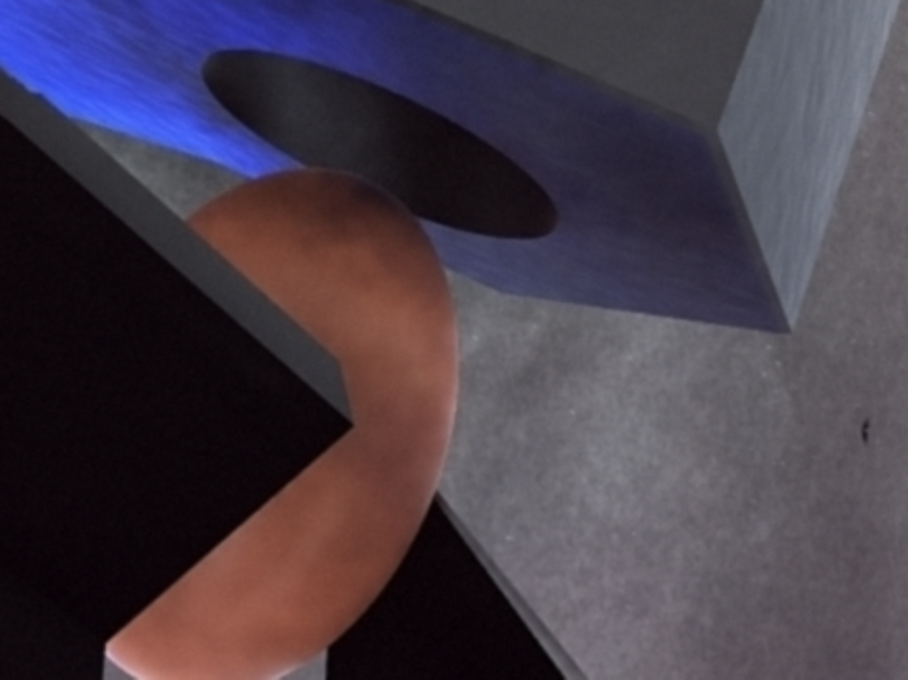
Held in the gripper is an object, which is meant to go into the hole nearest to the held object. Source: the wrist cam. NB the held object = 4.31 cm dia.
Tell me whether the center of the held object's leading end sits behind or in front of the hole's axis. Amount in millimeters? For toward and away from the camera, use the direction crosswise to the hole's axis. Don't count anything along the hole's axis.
0 mm

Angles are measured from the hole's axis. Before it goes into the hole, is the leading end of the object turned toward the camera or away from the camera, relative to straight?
away

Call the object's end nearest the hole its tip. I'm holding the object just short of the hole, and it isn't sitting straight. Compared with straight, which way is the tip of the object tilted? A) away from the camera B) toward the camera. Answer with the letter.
A

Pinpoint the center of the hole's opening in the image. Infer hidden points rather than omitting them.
x=372, y=150

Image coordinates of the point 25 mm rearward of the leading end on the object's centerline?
x=281, y=366

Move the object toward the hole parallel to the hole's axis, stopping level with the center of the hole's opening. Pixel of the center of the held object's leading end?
x=379, y=152

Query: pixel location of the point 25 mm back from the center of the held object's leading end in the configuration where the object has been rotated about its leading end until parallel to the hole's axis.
x=280, y=368
